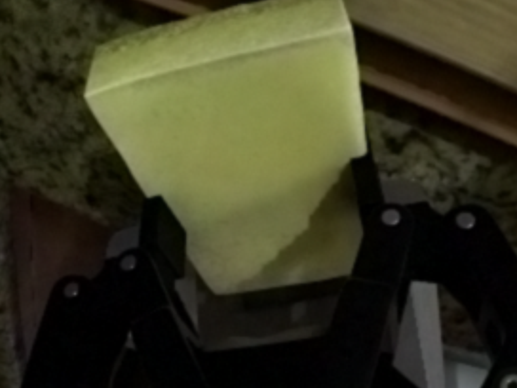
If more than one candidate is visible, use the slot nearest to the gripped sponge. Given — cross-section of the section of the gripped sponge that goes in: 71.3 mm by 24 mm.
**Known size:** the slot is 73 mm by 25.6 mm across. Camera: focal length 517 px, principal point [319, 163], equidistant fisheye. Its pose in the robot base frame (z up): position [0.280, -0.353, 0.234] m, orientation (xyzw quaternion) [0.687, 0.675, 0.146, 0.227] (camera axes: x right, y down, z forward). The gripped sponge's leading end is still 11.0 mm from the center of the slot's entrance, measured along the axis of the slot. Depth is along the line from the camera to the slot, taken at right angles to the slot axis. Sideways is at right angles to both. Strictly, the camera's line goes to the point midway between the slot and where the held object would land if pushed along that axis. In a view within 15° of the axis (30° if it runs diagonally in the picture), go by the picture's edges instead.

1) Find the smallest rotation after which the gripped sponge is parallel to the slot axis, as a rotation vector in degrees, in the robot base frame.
[3, 14, 12]
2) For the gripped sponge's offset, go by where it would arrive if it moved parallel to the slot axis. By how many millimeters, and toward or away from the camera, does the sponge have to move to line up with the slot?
3.2 mm away from the camera.
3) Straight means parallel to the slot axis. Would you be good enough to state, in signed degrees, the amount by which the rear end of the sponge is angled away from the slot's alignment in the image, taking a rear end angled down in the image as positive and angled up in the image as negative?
-18°
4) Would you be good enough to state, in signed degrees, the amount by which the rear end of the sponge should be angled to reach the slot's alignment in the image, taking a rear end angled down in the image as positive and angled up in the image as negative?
+18°
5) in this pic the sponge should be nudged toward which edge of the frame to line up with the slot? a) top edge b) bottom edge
b
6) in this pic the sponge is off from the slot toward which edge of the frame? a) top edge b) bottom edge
a
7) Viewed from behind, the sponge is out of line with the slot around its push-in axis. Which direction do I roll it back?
Clockwise
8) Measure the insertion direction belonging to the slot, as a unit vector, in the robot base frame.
[0.79, 0.28, -0.55]
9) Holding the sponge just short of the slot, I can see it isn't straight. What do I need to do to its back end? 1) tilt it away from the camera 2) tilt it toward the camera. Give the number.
1
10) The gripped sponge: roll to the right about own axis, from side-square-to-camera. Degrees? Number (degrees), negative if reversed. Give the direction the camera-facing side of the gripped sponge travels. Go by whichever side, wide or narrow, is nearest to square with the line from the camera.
-13
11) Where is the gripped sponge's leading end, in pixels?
[295, 261]
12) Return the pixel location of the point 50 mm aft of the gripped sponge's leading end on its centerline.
[267, 190]
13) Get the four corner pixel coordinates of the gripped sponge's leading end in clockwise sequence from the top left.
[215, 253], [373, 222], [383, 269], [216, 299]
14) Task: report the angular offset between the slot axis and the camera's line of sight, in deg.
28 deg
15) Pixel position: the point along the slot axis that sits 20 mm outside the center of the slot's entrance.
[274, 264]
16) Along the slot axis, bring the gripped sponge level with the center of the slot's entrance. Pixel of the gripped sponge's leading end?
[306, 268]
